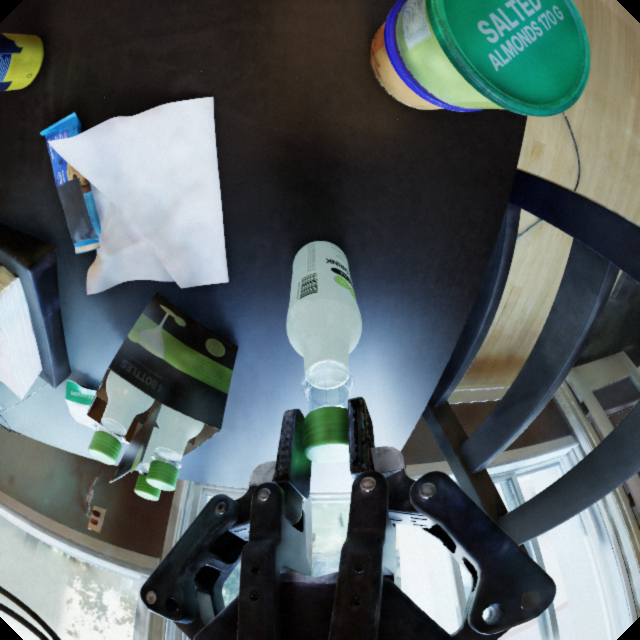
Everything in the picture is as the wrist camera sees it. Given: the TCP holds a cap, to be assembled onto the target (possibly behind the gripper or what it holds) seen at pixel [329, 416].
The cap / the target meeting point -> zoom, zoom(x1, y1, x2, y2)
zoom(290, 380, 390, 480)
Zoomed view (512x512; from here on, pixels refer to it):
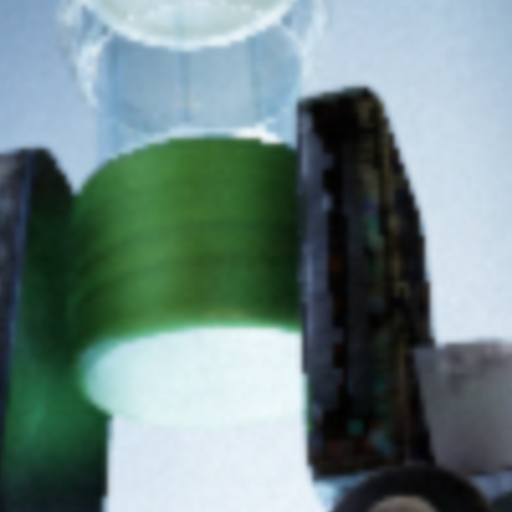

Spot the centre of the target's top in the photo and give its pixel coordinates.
[203, 188]

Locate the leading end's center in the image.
[209, 205]

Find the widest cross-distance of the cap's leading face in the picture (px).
281

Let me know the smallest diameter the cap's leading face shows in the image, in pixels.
139

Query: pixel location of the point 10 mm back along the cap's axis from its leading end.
[212, 302]

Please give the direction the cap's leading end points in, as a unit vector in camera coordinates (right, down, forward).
[-0.01, -0.65, 0.76]

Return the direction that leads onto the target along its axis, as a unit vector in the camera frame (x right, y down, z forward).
[-0.03, -0.60, 0.80]

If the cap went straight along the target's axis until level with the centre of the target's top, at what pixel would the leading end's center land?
[207, 173]

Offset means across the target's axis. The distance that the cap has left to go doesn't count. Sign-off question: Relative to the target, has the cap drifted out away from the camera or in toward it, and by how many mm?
In toward the camera, 2.4 mm

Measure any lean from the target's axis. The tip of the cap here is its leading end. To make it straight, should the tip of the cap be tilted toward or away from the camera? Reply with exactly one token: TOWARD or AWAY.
AWAY

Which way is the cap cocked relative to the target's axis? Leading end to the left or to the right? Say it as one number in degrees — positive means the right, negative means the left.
+1

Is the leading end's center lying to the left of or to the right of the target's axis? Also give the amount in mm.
0.4 mm right

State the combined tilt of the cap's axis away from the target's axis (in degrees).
4
